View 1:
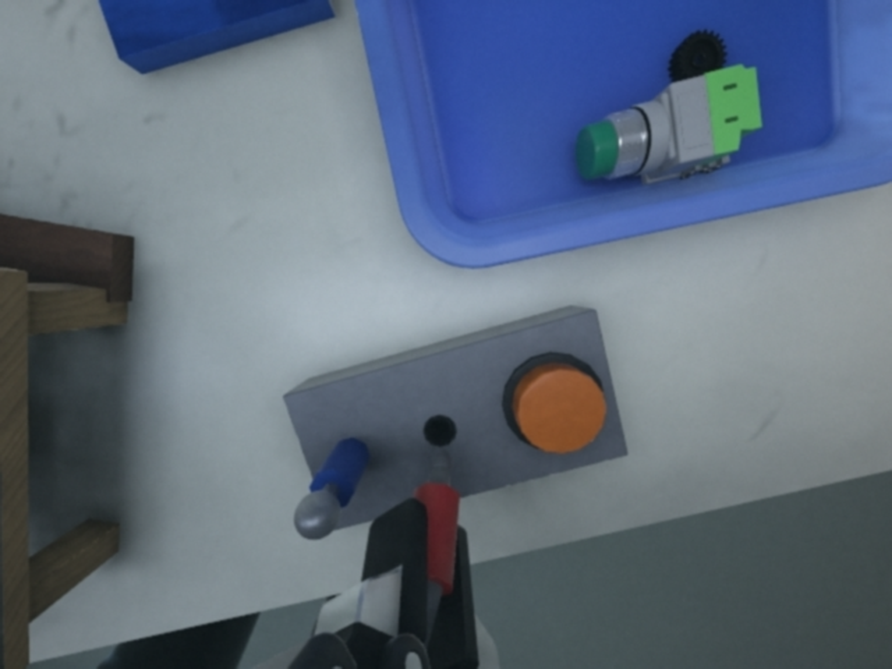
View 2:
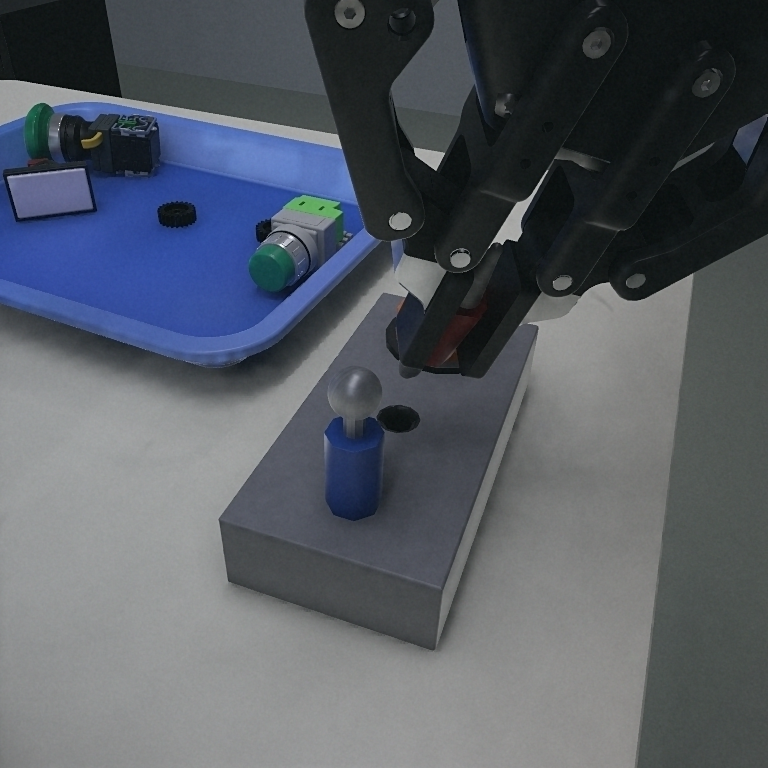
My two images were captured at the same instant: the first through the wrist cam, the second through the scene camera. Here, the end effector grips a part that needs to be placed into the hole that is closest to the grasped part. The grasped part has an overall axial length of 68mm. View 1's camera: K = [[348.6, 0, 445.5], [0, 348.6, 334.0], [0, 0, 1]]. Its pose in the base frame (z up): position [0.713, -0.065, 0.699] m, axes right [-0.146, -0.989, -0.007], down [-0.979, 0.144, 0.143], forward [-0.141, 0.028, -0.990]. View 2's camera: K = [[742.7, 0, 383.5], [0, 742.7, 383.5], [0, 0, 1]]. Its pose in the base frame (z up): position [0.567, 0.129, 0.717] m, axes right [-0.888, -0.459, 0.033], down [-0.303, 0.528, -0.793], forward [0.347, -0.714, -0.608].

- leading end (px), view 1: (443, 452)
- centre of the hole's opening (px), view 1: (439, 430)
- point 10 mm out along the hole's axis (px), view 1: (439, 440)
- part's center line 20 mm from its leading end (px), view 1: (436, 500)
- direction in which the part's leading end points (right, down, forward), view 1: [0.11, -0.58, 0.81]
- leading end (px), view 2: (405, 372)
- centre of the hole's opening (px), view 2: (398, 418)
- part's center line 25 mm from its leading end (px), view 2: (434, 332)
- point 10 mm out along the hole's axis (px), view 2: (399, 396)
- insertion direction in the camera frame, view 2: [-0.03, 0.79, 0.61]
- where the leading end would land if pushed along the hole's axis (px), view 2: (402, 416)
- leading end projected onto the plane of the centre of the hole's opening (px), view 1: (443, 432)

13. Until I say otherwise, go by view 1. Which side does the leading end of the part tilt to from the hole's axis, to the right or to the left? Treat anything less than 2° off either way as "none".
right

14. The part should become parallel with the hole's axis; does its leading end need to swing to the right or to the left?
left

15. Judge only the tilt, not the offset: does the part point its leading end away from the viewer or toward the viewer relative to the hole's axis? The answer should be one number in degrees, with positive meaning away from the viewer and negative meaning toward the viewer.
-28

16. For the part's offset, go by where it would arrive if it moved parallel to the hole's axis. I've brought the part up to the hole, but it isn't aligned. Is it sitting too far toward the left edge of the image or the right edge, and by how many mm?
The right edge, 1.8 mm
